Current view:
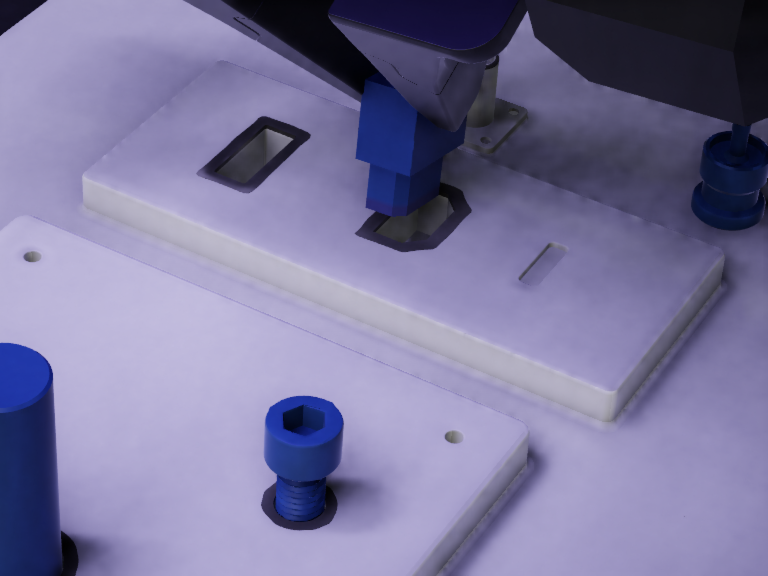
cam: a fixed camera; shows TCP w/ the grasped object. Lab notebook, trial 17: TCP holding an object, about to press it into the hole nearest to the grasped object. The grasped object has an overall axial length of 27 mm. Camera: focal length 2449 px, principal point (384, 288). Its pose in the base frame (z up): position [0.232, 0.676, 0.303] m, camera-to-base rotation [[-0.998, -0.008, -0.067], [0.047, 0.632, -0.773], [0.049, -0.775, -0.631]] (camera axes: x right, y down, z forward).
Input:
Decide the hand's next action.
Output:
Swing the object's tail end 2° left and 12° towards the camera, pivoting on its leading end. Shift the object 2.9 mm right. Then push it straight in.
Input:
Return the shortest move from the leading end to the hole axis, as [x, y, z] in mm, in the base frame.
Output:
[-2.8, 1.0, 0.0]
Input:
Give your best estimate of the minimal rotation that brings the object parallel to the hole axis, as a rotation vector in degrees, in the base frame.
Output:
[-12, 3, 0]
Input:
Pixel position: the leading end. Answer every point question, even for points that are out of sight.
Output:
(404, 199)
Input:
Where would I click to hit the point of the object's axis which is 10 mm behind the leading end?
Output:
(409, 152)
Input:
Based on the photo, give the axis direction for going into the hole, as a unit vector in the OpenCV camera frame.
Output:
[-0.05, 0.77, 0.63]
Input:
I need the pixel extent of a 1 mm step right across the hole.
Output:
5.2
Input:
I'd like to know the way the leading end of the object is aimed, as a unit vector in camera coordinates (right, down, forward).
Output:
[-0.09, 0.89, 0.45]
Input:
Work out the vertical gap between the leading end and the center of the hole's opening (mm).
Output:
2.9
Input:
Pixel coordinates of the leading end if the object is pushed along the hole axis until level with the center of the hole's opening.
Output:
(403, 211)
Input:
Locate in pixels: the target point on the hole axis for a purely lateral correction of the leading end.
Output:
(419, 203)
